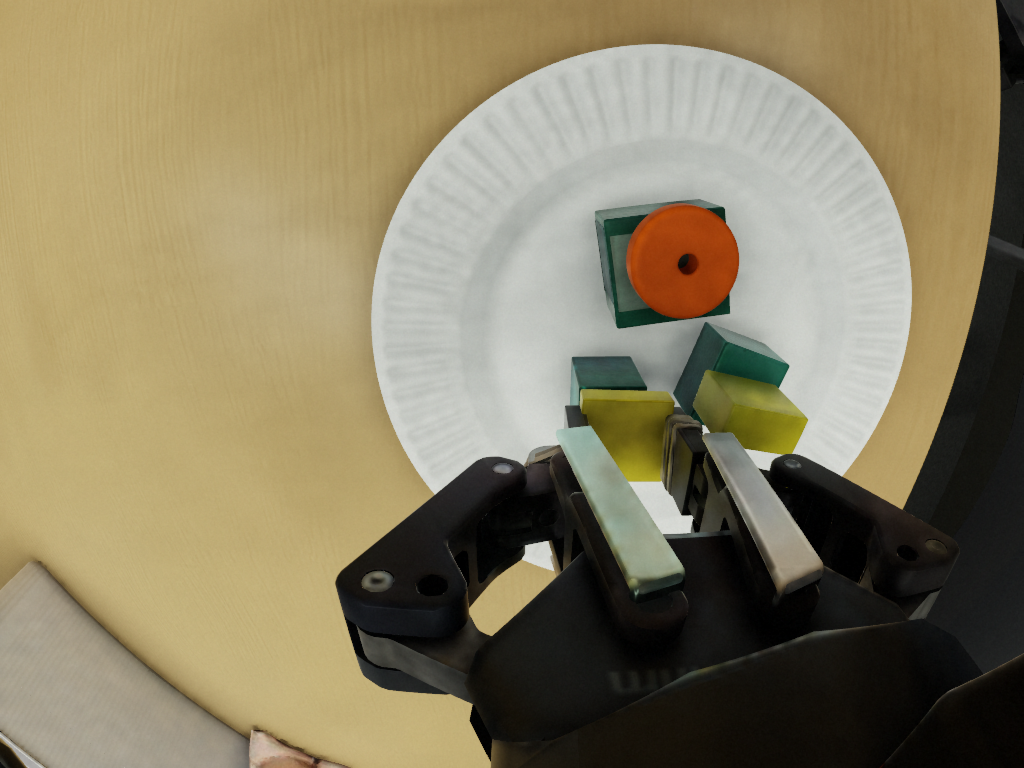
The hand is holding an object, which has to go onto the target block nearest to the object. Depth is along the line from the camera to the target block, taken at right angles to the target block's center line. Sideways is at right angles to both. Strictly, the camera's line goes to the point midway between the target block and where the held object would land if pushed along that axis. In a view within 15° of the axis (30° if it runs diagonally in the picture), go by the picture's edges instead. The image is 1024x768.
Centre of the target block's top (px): [610, 431]
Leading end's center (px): [620, 430]
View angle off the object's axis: 28°
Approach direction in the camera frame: [0.01, -0.43, 0.90]
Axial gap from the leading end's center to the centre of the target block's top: 2.8 mm
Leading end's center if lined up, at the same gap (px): [611, 435]
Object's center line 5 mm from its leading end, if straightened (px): [623, 438]
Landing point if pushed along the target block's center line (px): [619, 426]
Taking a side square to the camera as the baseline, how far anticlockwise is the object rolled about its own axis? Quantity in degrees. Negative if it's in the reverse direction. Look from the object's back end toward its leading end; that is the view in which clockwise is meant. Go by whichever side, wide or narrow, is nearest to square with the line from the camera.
-24
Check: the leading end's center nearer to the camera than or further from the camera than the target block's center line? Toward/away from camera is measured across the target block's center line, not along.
Nearer
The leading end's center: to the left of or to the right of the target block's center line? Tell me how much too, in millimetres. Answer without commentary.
Right, 3.6 mm
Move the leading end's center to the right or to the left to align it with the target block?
Left
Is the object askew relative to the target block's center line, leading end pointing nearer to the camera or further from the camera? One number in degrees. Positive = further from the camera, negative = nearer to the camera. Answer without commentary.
5
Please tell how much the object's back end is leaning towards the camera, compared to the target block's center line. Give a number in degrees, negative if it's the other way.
5
